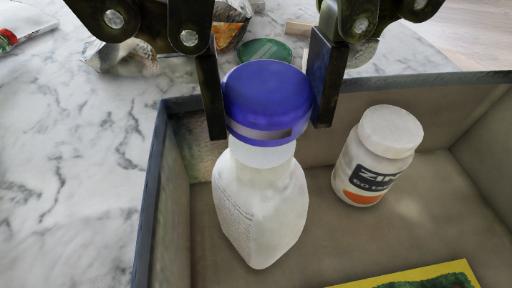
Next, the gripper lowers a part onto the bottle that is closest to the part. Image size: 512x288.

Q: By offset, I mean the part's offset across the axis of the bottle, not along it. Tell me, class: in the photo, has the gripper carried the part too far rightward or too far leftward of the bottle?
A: It has carried it too far rightward.
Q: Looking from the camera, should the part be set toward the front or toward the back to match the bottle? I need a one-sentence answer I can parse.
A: It should be set toward the back.
